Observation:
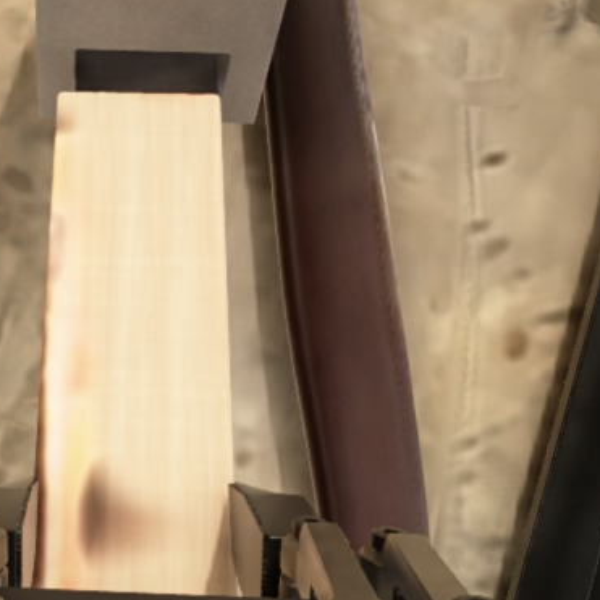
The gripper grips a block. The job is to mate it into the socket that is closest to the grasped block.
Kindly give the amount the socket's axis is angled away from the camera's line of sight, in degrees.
46
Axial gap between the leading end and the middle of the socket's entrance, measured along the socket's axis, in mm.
20 mm
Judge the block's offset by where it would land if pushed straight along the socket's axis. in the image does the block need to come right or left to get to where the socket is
right
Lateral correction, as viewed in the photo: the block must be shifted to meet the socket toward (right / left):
Right
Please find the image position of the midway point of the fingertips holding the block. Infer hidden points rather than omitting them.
[130, 489]
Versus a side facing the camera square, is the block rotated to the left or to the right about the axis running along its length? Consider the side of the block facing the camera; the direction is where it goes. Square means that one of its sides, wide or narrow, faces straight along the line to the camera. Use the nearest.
right
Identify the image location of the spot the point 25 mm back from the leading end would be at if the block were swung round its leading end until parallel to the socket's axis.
[136, 183]
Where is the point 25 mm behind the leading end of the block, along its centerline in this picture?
[135, 186]
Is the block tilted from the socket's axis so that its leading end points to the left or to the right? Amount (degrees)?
0 degrees
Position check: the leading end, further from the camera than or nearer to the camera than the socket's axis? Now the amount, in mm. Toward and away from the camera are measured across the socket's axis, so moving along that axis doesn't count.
4 mm nearer
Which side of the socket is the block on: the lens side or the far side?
the lens side
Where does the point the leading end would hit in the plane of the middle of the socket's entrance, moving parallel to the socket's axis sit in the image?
[137, 69]
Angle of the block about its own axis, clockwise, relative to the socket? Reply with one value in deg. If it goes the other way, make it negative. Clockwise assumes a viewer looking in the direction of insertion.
-2
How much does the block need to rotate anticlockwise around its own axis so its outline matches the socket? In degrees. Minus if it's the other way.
-2
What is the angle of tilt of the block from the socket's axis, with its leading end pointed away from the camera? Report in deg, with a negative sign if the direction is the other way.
-3
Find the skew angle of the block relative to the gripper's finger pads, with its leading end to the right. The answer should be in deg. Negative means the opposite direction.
1
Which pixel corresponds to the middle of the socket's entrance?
[149, 79]
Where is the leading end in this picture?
[136, 117]
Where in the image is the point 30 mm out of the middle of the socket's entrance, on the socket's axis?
[149, 153]
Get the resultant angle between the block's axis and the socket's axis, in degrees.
3
